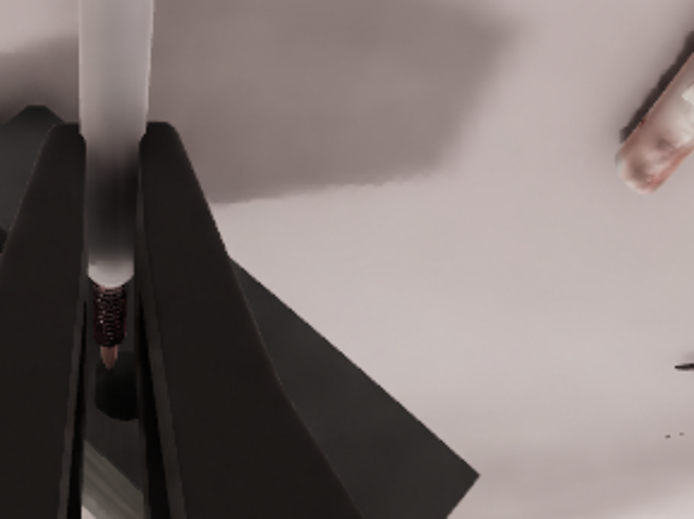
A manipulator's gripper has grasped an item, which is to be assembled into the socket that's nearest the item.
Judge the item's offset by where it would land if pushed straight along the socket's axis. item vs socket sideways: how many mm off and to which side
2.4 mm, left
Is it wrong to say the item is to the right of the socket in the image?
Yes
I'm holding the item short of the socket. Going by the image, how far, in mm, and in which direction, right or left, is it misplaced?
2.4 mm, left
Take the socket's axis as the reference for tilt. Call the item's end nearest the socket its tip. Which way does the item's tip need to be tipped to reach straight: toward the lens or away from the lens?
Away from the lens, by 7°.
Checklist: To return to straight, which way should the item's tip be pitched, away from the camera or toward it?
The tip should be pitched 7° away from the camera.
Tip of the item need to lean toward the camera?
No
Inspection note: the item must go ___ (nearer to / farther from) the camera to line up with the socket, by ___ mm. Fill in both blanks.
Farther from, 2.2 mm
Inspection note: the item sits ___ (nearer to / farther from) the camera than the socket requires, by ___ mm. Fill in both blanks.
Nearer to, 2.2 mm
